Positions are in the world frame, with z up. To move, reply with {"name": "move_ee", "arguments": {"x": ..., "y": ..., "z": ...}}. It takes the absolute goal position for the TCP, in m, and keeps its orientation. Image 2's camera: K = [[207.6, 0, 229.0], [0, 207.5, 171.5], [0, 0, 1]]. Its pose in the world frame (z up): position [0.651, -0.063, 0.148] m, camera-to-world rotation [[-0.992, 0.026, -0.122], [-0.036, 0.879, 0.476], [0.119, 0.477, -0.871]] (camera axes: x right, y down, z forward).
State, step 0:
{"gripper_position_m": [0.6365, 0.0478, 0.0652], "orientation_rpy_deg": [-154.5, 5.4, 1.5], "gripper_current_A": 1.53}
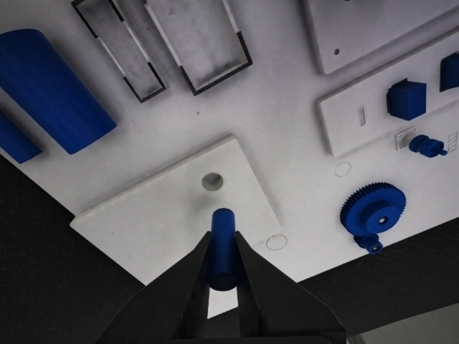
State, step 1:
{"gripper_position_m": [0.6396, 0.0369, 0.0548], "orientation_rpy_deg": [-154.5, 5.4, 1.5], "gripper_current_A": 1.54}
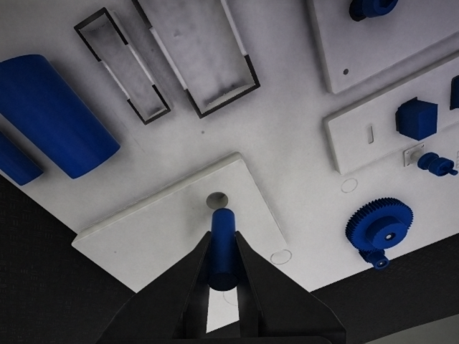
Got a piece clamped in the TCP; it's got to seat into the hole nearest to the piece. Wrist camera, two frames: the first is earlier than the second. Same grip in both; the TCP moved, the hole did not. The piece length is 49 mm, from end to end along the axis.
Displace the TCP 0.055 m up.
{"name": "move_ee", "arguments": {"x": 0.6396, "y": 0.0369, "z": 0.1098}}
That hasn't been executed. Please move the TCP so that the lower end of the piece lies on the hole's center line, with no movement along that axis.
{"name": "move_ee", "arguments": {"x": 0.6429, "y": 0.0347, "z": 0.0548}}
